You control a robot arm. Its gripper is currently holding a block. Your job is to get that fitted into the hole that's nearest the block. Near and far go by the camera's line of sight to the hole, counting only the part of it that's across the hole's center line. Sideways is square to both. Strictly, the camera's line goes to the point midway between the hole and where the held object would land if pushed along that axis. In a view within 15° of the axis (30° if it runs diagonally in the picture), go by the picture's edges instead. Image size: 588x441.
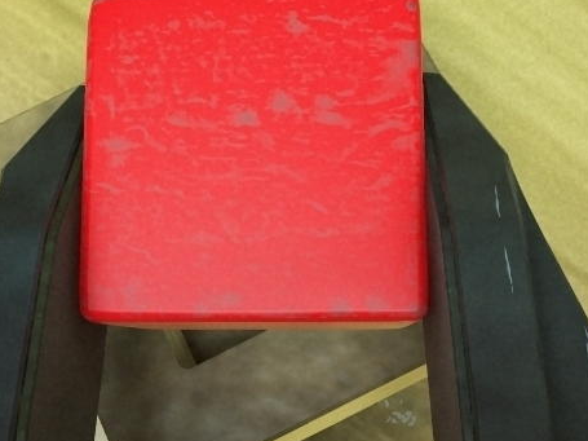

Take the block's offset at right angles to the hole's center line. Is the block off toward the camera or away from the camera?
toward the camera
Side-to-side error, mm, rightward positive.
4.2 mm
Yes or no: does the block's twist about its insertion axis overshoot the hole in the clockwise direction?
Yes
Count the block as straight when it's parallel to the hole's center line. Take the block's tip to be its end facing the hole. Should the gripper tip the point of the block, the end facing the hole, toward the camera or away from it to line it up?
Toward the camera
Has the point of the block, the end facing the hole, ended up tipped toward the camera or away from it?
Away from it
